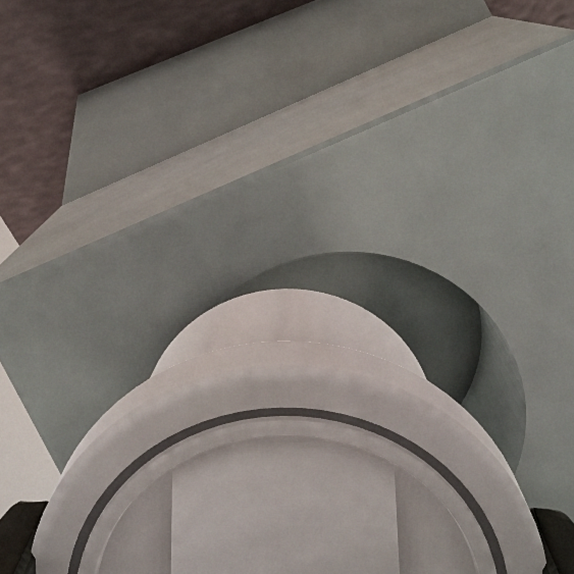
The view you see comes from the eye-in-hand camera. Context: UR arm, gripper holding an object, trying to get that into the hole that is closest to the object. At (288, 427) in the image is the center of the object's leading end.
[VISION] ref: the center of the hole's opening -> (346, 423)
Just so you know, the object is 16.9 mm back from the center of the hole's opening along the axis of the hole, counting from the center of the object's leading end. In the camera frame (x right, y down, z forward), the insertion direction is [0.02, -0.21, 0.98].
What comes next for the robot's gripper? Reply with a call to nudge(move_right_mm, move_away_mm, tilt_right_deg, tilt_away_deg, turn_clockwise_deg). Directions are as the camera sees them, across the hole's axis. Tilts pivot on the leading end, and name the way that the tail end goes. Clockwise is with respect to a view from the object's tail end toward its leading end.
nudge(8.4, 8.2, 0, 0, 0)
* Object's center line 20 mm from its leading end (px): (287, 508)
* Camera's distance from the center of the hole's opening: 14.9 cm
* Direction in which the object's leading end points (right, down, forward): [0.01, -0.21, 0.98]
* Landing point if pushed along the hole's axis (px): (289, 375)
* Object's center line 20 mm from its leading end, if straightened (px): (286, 508)
